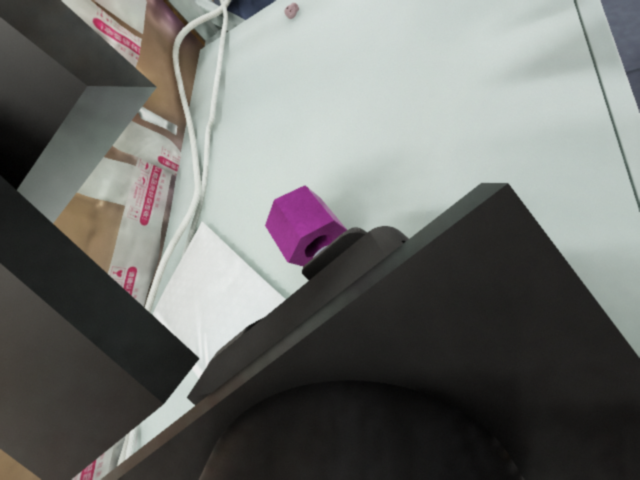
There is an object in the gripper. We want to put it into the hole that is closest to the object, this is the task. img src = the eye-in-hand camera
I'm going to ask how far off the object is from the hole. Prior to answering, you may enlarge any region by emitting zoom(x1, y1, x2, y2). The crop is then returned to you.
zoom(260, 200, 360, 300)
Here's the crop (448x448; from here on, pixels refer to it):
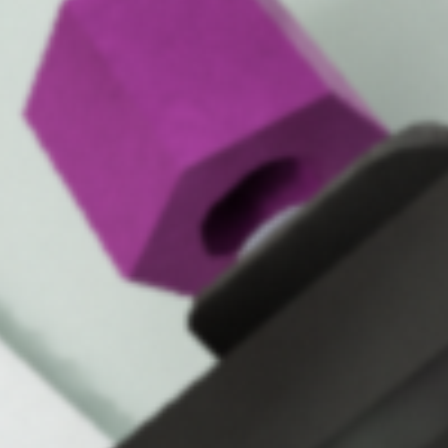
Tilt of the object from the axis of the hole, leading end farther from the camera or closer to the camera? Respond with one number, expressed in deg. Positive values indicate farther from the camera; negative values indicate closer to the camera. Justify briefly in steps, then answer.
If it were straight, the object would be seen about 64° from end-on
It's seen about 71° from end-on
Its back end leans 71 - 64 = 7° farther from the camera, so its leading end points closer to the camera
Final answer: -7
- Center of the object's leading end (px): [276, 227]
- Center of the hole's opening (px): [263, 206]
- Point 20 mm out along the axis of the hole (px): [343, 317]
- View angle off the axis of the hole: 63°
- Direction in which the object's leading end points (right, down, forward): [-0.55, -0.76, 0.36]
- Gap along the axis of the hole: 3.7 mm
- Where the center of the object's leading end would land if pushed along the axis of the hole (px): [262, 208]
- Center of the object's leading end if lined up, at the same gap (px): [277, 225]
